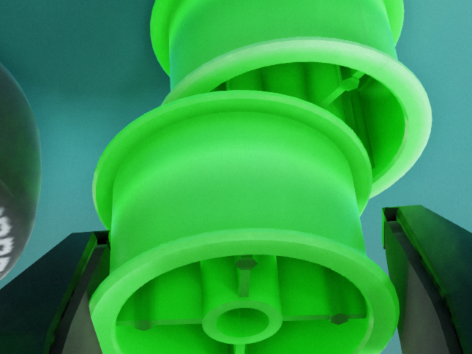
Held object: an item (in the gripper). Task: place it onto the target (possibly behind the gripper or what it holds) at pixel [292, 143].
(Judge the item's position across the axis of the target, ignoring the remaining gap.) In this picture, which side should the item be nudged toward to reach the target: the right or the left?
It should be nudged toward the right.
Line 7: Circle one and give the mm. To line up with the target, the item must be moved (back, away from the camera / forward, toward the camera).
Forward, toward the camera, 4 mm
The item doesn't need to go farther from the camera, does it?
No, it doesn't.
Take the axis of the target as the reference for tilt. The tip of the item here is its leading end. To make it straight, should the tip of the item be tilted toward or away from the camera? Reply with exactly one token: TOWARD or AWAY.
TOWARD
